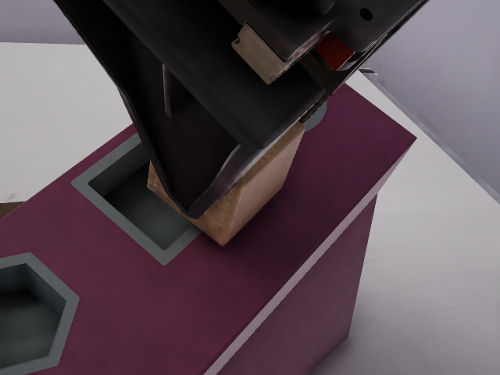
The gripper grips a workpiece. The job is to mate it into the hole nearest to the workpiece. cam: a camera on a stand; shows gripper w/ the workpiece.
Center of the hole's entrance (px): (161, 186)
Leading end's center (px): (215, 187)
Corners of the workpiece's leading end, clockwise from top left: (145, 187), (209, 133), (282, 187), (222, 248)
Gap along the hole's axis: 1.6 mm
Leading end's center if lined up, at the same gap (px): (162, 183)
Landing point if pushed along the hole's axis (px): (214, 190)

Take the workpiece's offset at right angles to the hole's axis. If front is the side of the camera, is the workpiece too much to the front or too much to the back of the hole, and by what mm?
Too much to the back, 4.1 mm.

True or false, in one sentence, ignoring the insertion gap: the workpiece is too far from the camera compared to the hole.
True, it is too far from the camera.

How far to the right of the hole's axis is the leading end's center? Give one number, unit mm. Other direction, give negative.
15.9

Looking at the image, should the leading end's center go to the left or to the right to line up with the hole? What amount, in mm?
Left, 15.9 mm

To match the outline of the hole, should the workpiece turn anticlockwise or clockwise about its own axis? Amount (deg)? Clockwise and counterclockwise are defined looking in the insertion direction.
Clockwise, 1°

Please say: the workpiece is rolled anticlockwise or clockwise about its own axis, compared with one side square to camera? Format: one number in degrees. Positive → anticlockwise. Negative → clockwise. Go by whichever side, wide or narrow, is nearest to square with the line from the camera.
-27
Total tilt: 3°
